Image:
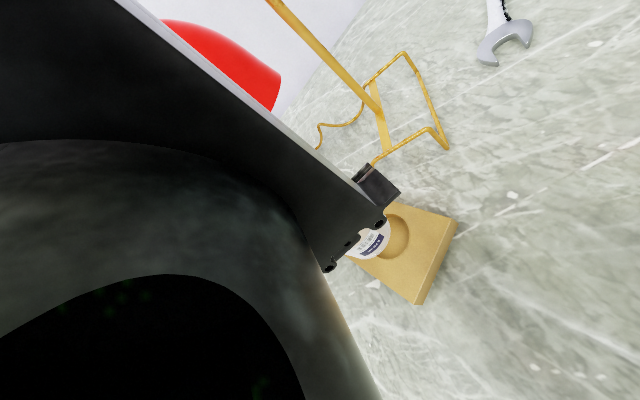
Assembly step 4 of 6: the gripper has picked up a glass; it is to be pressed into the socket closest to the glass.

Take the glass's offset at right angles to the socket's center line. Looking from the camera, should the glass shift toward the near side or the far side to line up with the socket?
Far side
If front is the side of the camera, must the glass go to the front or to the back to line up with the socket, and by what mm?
To the back, 11.3 mm.
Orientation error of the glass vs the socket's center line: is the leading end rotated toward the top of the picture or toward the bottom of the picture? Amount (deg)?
Down, 8°
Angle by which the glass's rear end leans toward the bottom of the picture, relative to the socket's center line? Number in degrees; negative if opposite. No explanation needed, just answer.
-8
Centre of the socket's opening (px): (386, 235)
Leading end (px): (367, 234)
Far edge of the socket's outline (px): (369, 229)
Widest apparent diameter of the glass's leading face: 50 px
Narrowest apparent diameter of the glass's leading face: 41 px
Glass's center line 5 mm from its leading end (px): (364, 232)
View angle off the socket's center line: 33°
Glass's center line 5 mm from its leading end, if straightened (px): (364, 233)
